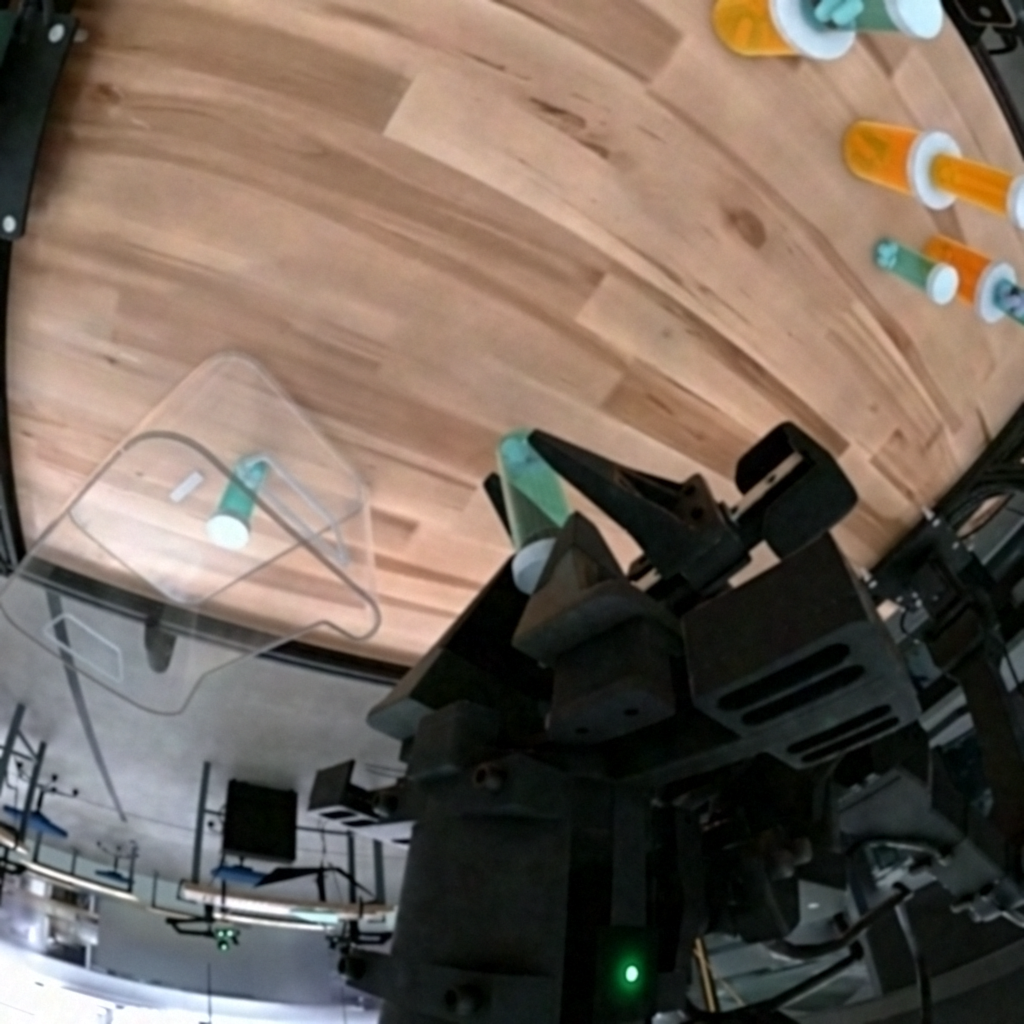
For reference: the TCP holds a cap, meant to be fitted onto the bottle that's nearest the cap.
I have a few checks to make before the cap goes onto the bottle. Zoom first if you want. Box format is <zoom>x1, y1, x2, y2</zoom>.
<zoom>510, 490, 620, 600</zoom>
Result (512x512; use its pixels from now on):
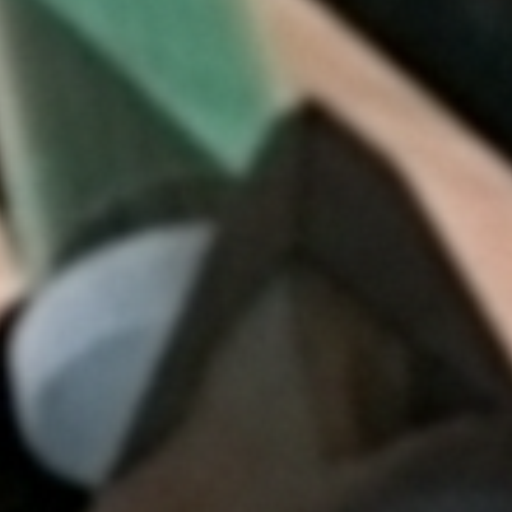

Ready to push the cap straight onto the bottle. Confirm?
Not yet. Tilt the cap's rear end 4 deg right and 8 deg toward the camera, pivoting on its leading end. Shift the cap 2.5 mm toward the camera. Then slide it straight on.

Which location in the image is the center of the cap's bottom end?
[192, 329]

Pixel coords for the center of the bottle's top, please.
[186, 280]

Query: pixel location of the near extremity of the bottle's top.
[157, 173]

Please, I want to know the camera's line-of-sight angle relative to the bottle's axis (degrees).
48 deg

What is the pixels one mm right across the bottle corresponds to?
13.7

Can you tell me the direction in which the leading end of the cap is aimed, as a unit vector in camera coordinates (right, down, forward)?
[-0.11, -0.77, 0.63]

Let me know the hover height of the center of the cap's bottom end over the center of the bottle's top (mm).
2.5 mm

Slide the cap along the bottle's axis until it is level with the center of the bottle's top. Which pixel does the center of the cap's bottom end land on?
[185, 304]

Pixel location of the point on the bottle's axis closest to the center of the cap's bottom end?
[192, 305]

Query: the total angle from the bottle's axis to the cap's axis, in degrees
9 deg
